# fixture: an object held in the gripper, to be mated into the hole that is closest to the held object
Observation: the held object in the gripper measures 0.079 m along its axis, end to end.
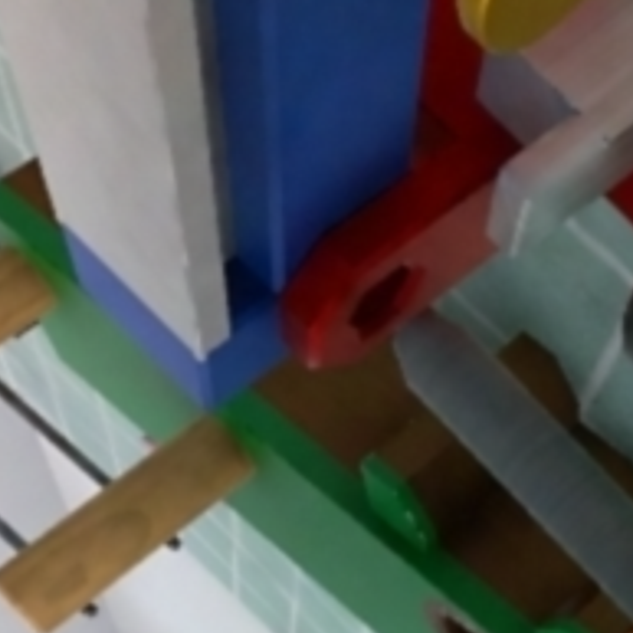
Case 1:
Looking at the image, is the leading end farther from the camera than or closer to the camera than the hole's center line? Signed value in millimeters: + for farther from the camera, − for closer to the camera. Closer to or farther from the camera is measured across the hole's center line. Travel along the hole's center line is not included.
-6.1
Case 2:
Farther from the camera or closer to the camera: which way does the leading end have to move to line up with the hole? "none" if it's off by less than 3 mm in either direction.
farther
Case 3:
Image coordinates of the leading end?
[408, 326]
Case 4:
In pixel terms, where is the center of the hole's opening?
[384, 302]
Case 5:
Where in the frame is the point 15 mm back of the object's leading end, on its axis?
[513, 436]
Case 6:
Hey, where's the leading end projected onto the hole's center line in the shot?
[422, 340]
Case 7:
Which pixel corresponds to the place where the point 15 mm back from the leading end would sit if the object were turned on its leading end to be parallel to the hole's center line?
[516, 434]
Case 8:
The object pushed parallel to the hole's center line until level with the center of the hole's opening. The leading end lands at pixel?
[369, 286]
